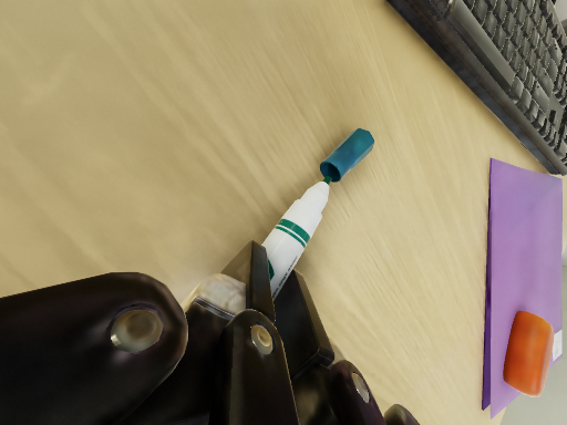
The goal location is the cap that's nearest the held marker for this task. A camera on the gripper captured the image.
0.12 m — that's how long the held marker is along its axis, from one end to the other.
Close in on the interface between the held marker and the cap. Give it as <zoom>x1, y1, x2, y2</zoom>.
<zoom>260, 110, 380, 230</zoom>
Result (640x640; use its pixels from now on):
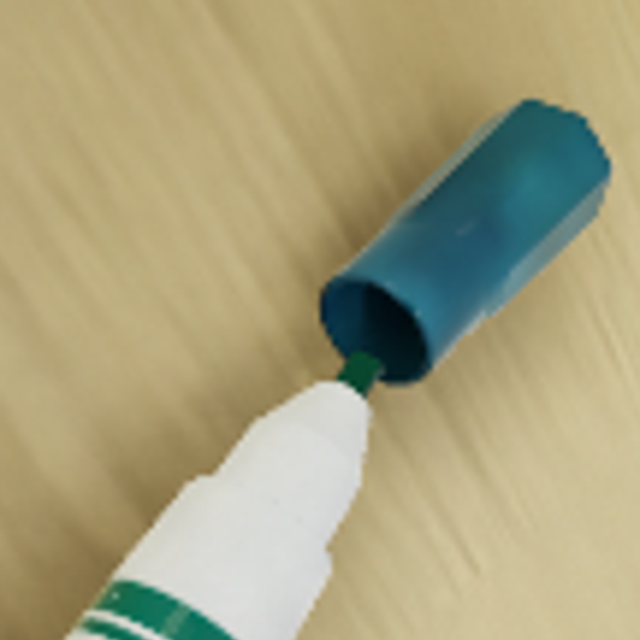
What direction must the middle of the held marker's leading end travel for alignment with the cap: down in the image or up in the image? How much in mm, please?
1.8 mm up
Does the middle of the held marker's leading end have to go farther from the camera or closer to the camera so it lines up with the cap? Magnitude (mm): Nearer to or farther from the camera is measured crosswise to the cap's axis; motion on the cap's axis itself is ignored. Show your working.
Leading end at (373,356), cap at (373,333)
Gap along the axis ≈ 3.6 mm
Pushed straight in, it lands at (394,335)
Its miss has a component of 13.5 px closer to the camera
Scale that way ≈ 6.05 px/mm
Offset = 13.5 / 6.05 = 2.2 mm
Answer: 2.2 mm farther
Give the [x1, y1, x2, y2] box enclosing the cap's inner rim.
[323, 281, 426, 381]
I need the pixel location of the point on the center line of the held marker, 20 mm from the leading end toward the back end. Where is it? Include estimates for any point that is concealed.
(277,501)
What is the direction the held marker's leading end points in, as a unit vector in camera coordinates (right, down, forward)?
[0.55, -0.77, 0.33]
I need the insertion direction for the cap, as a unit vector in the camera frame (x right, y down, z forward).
[0.68, -0.67, 0.30]
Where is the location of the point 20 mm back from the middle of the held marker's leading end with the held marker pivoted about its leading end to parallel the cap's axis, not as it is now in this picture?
(249,480)
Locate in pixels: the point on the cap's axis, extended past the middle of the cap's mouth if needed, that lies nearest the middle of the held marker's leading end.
(352,353)
